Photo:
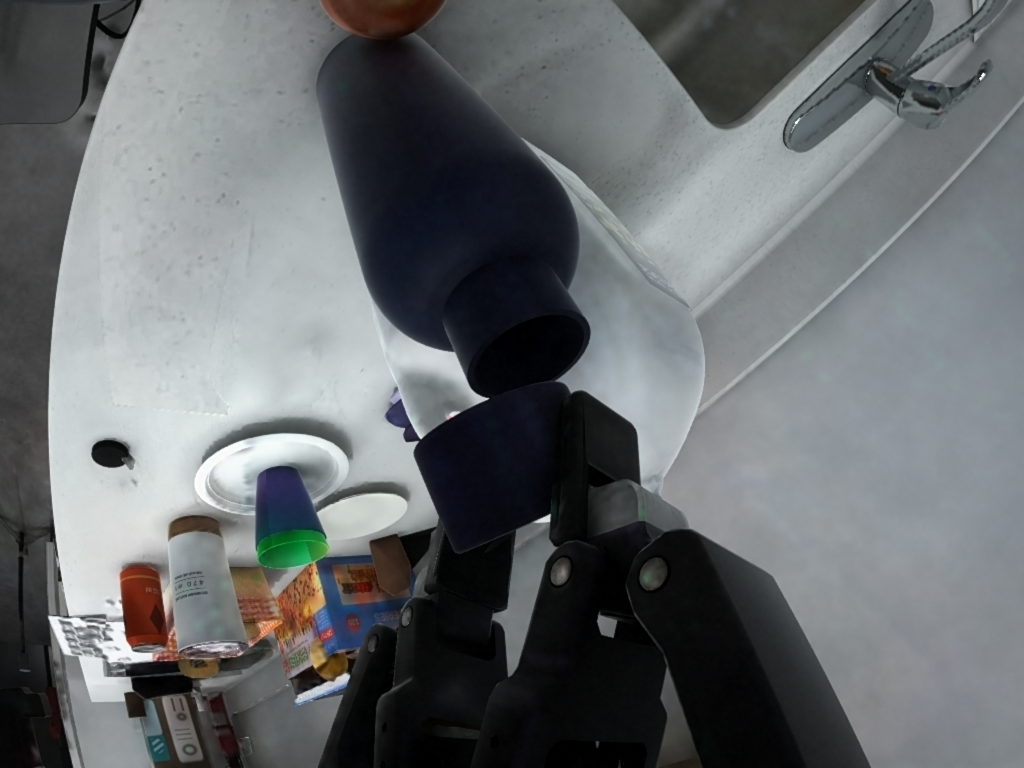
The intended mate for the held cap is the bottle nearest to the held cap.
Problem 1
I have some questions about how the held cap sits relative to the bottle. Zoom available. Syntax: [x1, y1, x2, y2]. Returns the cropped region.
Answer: [280, 220, 690, 630]
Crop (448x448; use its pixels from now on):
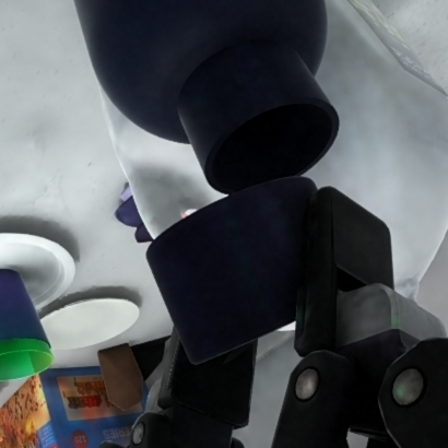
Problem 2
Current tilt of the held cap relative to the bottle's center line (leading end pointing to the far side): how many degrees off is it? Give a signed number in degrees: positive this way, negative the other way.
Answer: -15
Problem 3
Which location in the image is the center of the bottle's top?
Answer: (274, 150)
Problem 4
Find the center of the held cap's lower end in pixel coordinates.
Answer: (229, 219)
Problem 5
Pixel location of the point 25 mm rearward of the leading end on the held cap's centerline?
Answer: (275, 318)
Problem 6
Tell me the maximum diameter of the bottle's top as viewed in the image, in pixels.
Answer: 147 px
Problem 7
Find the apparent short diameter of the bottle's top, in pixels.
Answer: 79 px
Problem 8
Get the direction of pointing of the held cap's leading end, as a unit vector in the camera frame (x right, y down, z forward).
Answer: [-0.41, -0.87, 0.27]
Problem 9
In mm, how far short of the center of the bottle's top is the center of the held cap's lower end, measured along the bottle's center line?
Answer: 13 mm
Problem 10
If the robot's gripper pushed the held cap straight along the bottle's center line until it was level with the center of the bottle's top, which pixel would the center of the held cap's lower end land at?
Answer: (210, 175)
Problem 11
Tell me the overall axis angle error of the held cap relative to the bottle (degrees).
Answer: 15°
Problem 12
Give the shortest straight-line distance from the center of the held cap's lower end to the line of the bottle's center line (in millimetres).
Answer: 17 mm
